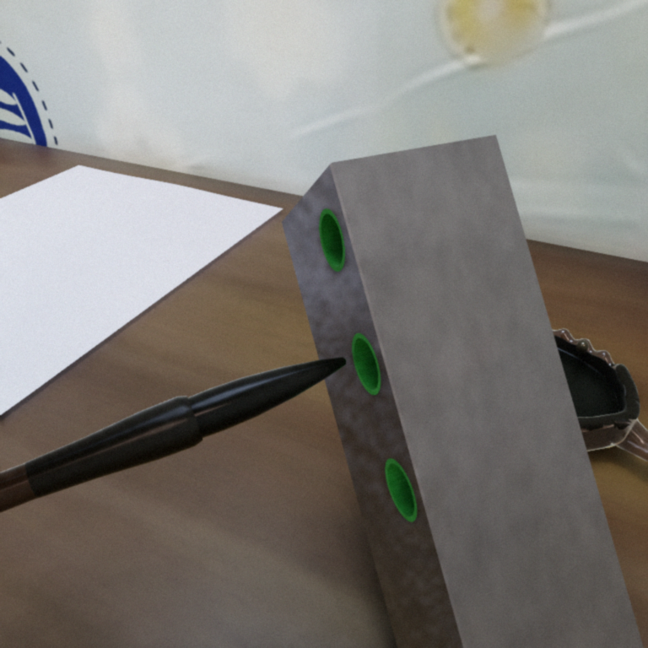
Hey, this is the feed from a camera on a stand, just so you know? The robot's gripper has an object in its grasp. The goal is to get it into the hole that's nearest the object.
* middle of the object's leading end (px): (346, 360)
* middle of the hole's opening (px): (365, 364)
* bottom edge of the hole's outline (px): (373, 390)
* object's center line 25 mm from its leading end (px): (249, 397)
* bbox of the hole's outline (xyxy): [354, 338, 378, 390]
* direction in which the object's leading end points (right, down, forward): [0.90, -0.33, 0.28]
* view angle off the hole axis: 69°
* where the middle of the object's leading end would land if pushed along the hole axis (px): (356, 357)
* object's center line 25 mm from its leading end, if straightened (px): (247, 388)
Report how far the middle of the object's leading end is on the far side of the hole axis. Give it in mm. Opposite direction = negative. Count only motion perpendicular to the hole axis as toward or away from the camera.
+4.6
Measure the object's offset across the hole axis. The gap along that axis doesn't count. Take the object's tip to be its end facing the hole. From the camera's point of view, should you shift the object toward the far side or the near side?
The near side
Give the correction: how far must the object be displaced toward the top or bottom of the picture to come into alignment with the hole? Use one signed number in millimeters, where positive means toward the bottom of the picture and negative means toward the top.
+2.2 mm
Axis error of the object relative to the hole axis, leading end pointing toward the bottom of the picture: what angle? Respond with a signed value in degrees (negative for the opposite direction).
-5
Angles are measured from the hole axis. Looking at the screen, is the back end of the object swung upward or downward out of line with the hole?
downward
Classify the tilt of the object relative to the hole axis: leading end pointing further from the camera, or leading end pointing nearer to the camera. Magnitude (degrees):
3° nearer
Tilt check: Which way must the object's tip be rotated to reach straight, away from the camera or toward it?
The tip must be rotated 3° away from the camera.
